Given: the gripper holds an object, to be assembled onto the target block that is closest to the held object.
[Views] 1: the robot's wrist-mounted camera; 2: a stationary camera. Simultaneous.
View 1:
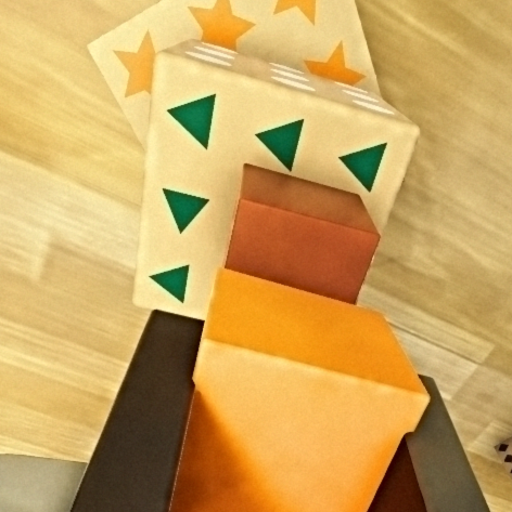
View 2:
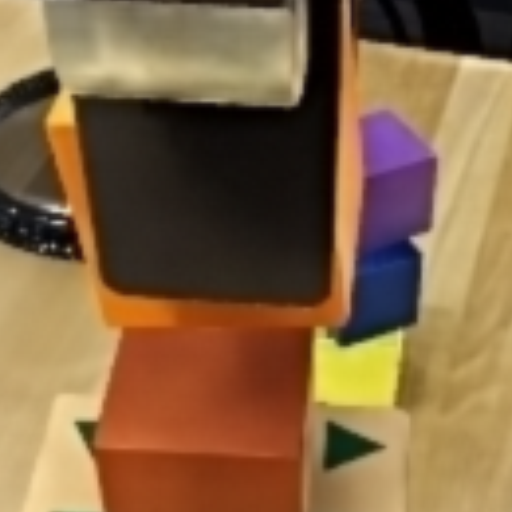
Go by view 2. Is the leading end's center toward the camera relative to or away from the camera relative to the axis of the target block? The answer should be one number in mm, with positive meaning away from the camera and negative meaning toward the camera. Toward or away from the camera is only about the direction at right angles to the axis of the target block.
-2.8
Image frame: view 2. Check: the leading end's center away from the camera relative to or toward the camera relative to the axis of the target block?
Toward
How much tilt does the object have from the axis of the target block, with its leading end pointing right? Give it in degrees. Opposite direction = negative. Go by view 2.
6
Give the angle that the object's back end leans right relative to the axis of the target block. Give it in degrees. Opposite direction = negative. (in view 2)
-6
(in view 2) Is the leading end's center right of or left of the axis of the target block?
Right
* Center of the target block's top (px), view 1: (293, 282)
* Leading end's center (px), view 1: (278, 364)
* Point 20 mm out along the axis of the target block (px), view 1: (299, 336)
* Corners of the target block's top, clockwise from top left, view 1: (238, 196), (383, 235), (337, 352), (211, 325)
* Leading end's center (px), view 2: (242, 250)
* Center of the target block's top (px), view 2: (209, 373)
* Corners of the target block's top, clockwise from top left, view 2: (127, 300), (316, 309), (302, 457), (89, 446)
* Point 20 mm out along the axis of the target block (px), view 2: (200, 246)
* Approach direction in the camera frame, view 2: [-0.02, 0.72, 0.69]
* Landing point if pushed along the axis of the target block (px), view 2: (248, 387)
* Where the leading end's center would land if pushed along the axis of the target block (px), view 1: (275, 303)
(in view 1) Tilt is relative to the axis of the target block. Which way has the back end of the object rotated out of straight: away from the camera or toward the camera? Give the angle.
Toward the camera, 6°
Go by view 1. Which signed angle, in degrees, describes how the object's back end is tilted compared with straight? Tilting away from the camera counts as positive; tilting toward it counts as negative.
-6°
